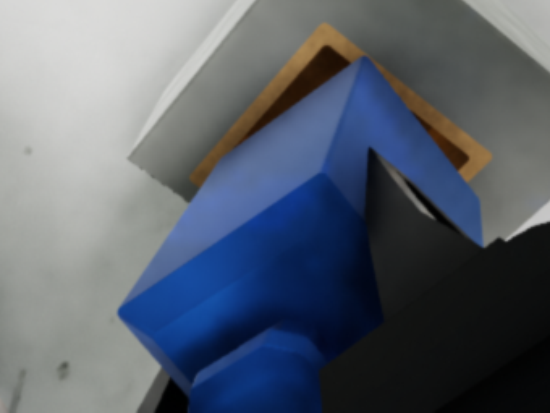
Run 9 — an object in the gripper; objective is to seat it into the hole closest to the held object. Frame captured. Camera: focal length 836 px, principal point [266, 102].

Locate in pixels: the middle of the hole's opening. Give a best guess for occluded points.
[336, 167]

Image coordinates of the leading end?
[346, 180]

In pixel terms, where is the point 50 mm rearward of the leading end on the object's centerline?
[315, 286]

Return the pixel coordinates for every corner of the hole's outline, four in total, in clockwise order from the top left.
[325, 43], [471, 157], [346, 278], [208, 177]

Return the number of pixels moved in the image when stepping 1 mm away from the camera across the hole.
3.6

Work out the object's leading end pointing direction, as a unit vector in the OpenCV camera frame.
[0.20, -0.31, 0.93]

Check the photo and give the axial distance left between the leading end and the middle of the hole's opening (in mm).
5 mm

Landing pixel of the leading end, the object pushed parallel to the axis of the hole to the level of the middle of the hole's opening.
[346, 169]

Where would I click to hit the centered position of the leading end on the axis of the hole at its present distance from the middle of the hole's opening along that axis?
[336, 178]

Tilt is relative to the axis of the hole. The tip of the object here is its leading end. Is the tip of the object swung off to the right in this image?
Yes.

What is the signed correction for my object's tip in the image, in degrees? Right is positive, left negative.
-6°

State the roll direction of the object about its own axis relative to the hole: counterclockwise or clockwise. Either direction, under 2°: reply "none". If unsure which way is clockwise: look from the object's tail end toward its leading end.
Clockwise

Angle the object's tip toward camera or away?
toward

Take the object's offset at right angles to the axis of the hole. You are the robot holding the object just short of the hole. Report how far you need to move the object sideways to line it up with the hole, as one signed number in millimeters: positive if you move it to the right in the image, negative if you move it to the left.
-2 mm

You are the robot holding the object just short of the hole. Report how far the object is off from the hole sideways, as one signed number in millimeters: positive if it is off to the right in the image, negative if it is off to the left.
+2 mm

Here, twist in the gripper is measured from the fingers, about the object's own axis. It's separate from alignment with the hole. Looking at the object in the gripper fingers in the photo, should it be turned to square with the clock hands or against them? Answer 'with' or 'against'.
against

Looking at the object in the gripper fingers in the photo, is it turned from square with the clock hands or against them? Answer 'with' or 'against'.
with

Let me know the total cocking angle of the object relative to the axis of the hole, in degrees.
8°
